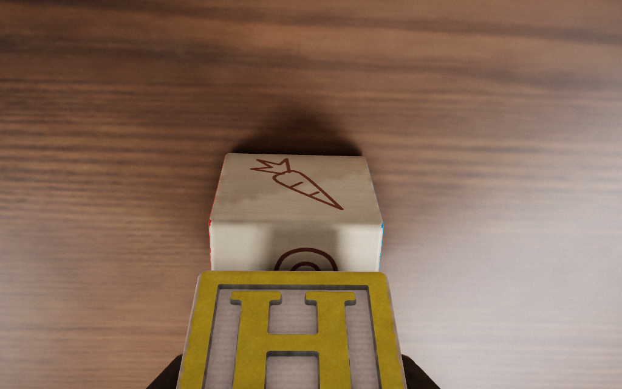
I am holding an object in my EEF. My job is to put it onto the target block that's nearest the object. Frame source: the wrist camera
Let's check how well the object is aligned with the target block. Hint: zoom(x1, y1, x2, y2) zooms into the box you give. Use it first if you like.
zoom(110, 99, 400, 389)
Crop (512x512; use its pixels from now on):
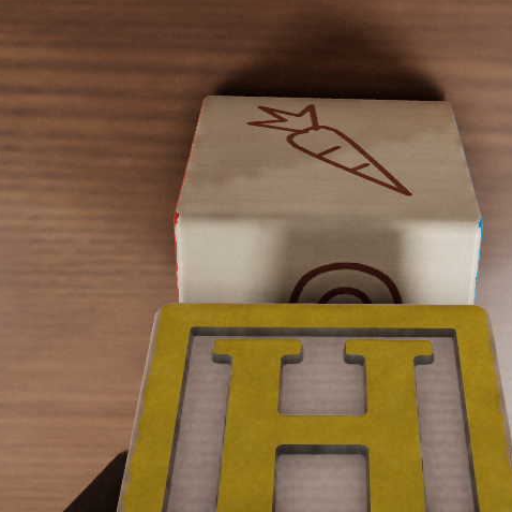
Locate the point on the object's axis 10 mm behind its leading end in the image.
(321, 501)
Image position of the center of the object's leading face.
(322, 414)
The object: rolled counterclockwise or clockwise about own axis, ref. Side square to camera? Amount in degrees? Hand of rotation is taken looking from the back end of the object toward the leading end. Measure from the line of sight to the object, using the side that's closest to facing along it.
0°
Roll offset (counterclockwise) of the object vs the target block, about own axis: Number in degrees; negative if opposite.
1
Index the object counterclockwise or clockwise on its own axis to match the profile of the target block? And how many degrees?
1° clockwise
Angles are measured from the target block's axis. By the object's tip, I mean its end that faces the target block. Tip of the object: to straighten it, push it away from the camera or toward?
Away
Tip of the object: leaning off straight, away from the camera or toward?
Toward
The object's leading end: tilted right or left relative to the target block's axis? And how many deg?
1° right
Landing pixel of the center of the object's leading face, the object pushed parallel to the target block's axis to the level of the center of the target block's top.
(322, 368)
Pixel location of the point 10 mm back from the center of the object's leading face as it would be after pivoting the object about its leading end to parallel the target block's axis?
(322, 489)
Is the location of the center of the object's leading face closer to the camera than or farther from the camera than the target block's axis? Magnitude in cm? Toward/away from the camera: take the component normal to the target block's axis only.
0.3 cm farther
